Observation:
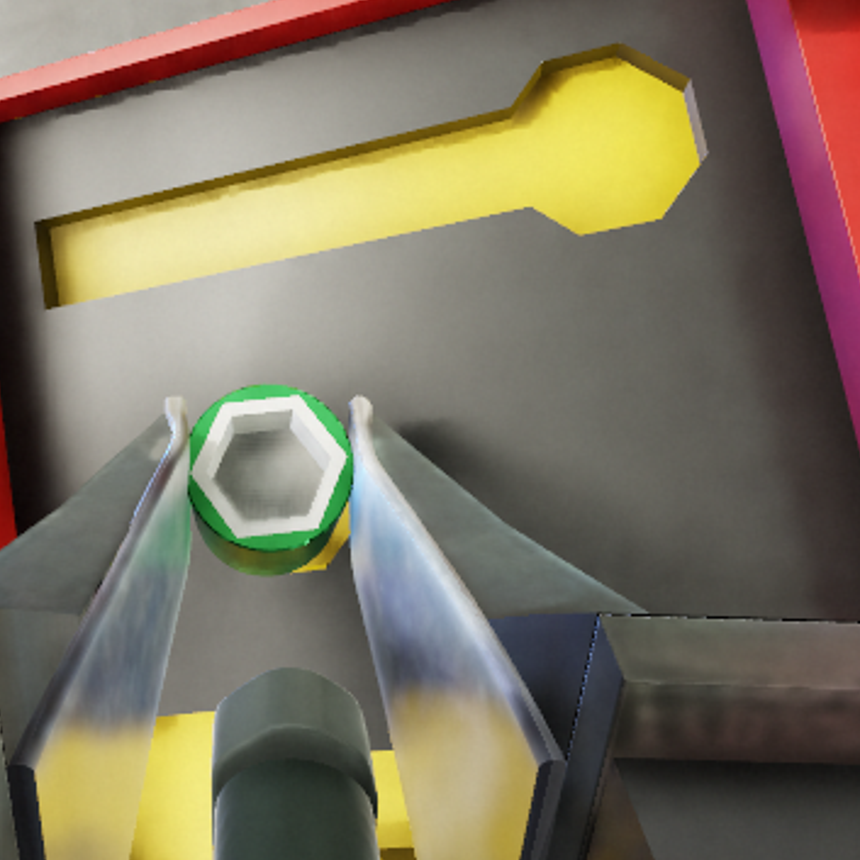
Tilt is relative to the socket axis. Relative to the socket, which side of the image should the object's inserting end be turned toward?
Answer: Right
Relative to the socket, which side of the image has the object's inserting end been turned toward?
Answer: Left
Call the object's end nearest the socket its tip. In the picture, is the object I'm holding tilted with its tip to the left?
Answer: Yes
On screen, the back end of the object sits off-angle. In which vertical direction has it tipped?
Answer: Up
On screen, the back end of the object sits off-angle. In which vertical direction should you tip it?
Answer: Down
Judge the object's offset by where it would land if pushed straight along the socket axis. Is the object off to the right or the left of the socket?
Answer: It's off to the left.
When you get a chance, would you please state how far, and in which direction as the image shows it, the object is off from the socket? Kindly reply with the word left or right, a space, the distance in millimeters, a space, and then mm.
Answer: left 0.6 mm
